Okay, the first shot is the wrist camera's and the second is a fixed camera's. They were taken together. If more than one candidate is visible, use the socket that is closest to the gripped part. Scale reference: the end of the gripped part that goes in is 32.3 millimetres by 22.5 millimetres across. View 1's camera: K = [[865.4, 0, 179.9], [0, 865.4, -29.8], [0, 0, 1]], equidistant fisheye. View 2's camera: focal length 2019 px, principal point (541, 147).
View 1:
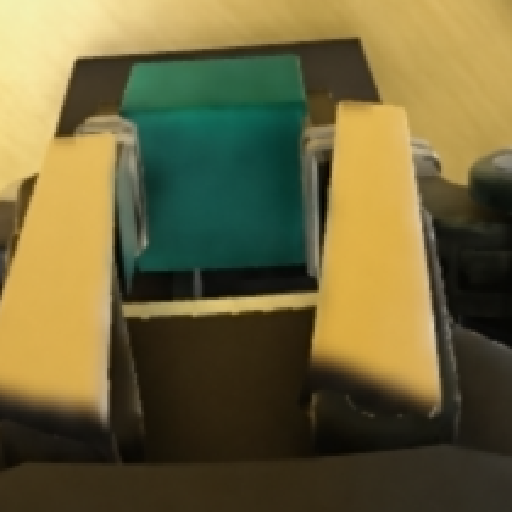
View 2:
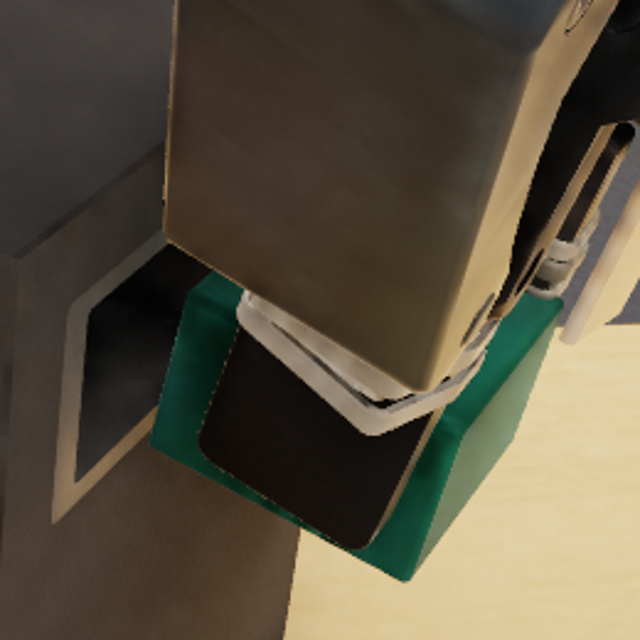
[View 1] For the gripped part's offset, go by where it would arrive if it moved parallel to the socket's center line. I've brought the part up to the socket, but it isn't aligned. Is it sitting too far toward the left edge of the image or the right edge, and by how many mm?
The left edge, 10.2 mm
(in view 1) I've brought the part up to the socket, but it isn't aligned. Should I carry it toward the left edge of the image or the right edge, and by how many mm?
The right edge, 10.2 mm
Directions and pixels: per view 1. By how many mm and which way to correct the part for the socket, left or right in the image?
10.2 mm right
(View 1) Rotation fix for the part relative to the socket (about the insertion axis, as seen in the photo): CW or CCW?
CCW
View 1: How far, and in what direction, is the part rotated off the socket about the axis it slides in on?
2 degrees clockwise
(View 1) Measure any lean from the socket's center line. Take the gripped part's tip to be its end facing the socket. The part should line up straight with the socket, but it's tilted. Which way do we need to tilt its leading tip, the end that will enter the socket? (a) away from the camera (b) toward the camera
a
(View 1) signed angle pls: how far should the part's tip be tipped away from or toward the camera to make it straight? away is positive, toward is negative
+7°
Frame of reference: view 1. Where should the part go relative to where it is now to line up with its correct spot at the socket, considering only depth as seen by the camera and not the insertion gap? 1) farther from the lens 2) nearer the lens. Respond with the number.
2
